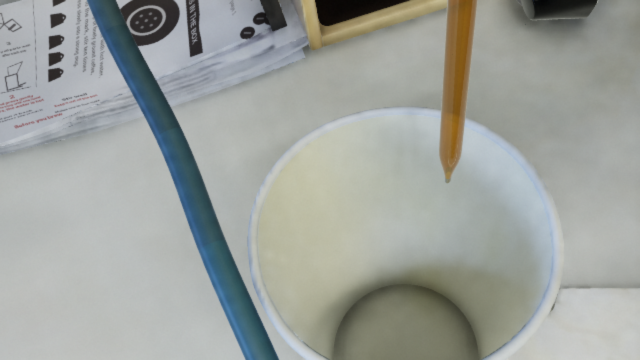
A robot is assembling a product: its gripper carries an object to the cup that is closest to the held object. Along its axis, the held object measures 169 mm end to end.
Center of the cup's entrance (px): (398, 227)
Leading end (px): (448, 177)
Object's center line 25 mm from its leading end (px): (453, 114)
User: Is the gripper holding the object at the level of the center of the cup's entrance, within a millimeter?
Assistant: No
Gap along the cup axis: 16.2 mm
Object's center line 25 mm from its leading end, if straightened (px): (452, 117)
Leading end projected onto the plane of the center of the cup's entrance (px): (445, 209)
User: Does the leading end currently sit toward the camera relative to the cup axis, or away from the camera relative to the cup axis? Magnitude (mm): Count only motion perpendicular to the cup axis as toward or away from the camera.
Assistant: Away, 6.3 mm
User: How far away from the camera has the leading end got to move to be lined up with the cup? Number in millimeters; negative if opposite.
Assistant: -6.3
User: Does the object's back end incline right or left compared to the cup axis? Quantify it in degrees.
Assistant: 0°
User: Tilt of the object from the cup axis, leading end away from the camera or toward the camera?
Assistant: Toward
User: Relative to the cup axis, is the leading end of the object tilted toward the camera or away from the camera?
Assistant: Toward
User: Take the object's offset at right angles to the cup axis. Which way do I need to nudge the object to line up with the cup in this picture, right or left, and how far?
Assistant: Left, 12.9 mm
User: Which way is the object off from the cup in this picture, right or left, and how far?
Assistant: Right, 12.9 mm
